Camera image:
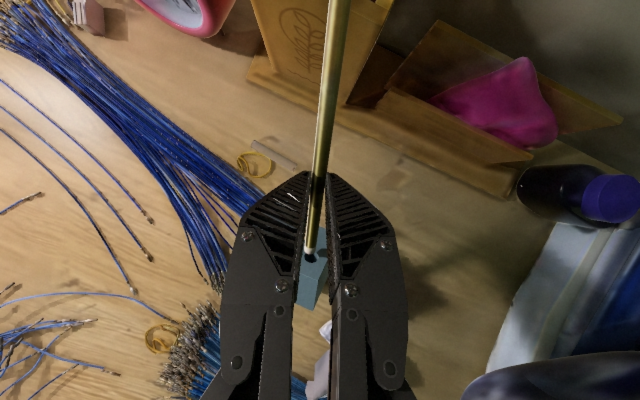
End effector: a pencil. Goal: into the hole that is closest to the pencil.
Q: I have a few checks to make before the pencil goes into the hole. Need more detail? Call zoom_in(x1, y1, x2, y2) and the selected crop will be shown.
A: zoom_in(260, 200, 360, 300)
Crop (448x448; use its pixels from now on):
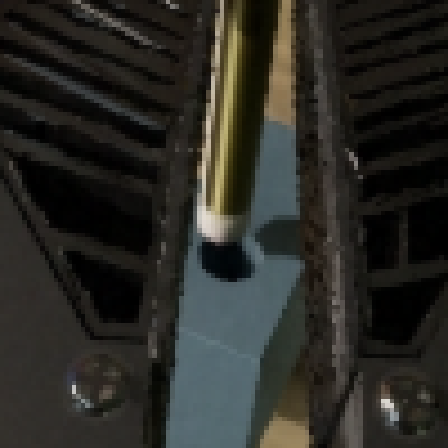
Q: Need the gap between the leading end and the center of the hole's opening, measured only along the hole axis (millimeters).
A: 5.0
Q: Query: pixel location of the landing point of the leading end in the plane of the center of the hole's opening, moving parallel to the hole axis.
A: (221, 245)
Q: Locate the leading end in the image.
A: (223, 226)
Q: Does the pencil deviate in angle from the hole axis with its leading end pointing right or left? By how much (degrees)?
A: 0 degrees
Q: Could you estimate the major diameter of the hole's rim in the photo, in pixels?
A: 64
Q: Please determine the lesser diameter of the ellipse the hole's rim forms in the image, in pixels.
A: 52
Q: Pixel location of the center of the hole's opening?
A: (230, 254)
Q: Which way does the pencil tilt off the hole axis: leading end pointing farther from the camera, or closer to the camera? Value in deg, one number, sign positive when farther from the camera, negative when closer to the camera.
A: -4
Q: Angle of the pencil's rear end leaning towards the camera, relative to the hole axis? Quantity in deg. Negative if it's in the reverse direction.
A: -4
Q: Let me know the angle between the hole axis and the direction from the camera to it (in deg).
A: 37
